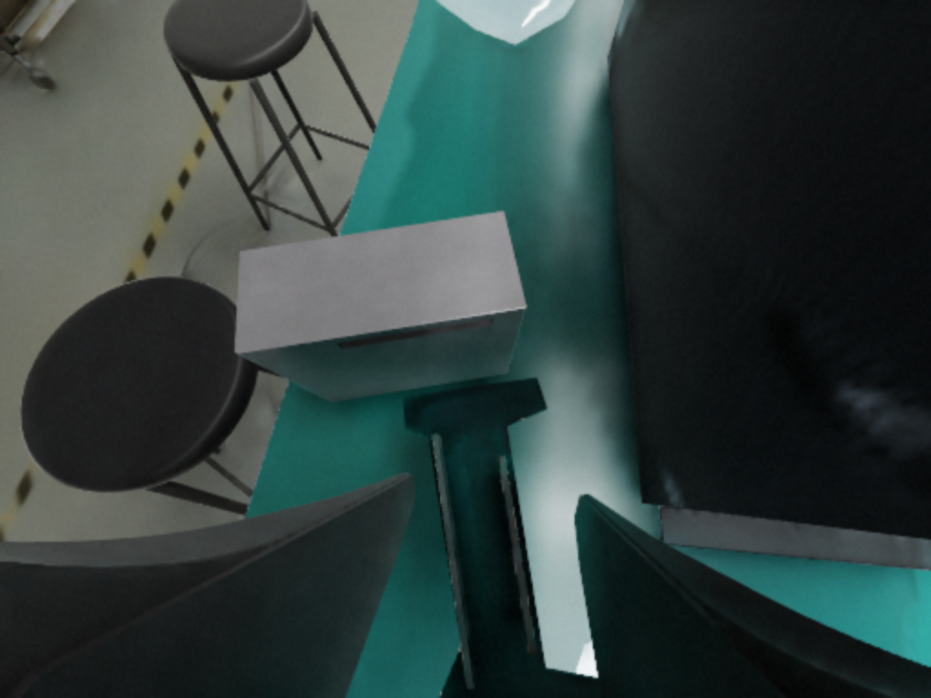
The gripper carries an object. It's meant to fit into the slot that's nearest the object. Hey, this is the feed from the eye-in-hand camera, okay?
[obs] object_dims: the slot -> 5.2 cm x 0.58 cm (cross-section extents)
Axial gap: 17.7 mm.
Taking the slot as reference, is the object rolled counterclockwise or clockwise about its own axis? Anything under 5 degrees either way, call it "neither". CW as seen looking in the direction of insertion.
neither
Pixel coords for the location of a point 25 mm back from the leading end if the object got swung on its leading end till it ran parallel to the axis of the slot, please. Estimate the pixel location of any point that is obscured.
(481, 459)
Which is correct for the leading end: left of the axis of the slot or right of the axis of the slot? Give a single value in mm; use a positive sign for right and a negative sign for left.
15
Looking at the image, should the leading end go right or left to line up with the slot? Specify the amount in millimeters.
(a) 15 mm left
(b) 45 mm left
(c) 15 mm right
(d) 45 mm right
a
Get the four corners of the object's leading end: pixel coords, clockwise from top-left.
(402, 396), (536, 373), (535, 375), (404, 398)
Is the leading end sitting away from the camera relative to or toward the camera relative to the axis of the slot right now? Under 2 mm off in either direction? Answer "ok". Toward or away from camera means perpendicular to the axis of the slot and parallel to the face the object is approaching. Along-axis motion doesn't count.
Away
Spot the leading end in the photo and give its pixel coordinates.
(469, 386)
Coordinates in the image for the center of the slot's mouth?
(416, 333)
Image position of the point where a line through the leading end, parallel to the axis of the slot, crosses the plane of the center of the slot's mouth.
(461, 339)
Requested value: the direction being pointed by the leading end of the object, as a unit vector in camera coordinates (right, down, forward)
[-0.15, -0.89, 0.43]
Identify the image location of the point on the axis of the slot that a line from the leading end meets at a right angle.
(422, 384)
